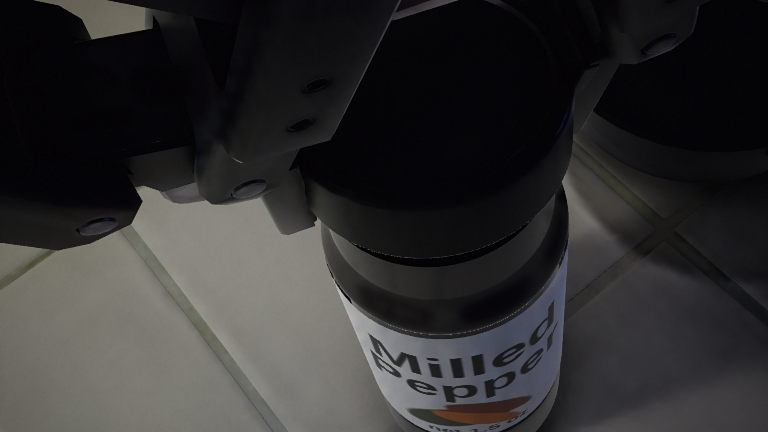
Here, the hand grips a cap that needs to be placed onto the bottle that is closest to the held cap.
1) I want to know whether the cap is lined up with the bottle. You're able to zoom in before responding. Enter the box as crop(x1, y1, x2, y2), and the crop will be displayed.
crop(280, 0, 670, 390)
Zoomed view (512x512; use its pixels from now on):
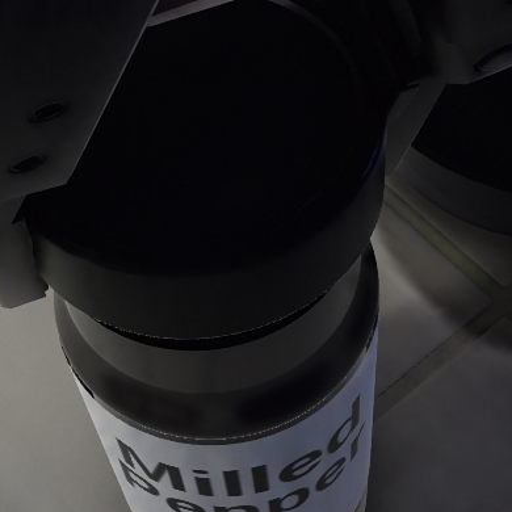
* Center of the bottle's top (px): [199, 206]
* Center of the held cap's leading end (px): [197, 184]
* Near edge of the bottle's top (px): [224, 349]
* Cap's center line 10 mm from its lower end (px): [189, 129]
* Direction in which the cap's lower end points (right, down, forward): [0.13, 0.56, 0.82]
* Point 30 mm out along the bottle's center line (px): [173, 53]
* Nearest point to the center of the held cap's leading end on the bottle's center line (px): [196, 187]
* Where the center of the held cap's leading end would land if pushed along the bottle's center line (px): [200, 202]
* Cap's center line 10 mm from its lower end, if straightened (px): [188, 136]
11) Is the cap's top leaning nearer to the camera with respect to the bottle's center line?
No
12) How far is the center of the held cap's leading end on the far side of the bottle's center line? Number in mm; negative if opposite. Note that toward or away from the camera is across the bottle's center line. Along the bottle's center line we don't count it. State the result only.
1
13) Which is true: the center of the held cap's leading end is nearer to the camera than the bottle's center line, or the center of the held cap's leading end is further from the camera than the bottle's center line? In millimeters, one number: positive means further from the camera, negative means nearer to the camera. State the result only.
1
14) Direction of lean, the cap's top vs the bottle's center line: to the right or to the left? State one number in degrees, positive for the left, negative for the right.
-1
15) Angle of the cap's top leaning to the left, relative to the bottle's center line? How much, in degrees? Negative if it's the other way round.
-1
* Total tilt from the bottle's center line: 6°
